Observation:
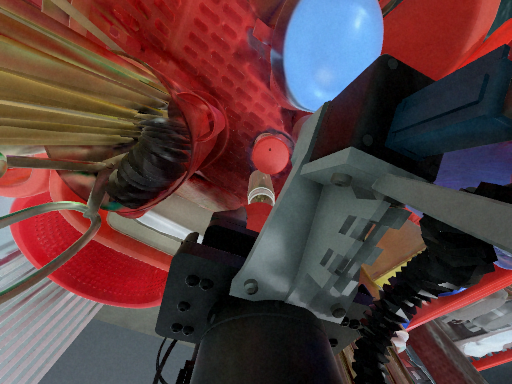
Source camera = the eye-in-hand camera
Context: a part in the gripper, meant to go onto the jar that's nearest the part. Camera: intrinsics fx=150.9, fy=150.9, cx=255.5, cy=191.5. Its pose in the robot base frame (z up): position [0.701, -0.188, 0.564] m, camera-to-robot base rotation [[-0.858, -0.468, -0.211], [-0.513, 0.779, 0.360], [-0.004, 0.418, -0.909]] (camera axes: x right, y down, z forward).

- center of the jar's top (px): (261, 205)
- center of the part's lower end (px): (260, 216)
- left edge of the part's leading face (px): (241, 215)
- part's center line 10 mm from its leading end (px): (259, 223)
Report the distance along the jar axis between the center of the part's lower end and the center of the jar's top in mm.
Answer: Hard to tell at this size: about 20 to 41 mm. A closer look would help.
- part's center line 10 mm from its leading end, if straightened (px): (260, 221)
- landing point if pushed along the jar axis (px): (259, 204)
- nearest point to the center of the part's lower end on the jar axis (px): (262, 217)
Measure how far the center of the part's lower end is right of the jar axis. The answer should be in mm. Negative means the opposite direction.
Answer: -2.4
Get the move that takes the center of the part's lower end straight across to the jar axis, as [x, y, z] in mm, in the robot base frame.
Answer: [-2.5, -0.7, 0.0]
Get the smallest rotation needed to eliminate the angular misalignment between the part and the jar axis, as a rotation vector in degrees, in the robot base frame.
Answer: [13, 1, 0]
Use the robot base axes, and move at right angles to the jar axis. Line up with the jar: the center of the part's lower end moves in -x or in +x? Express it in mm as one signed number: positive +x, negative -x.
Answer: -2.5
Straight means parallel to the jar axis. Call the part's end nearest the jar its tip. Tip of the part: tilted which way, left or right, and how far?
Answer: 6° to the right
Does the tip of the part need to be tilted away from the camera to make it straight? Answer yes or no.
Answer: yes
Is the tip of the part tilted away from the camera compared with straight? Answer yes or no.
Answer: no
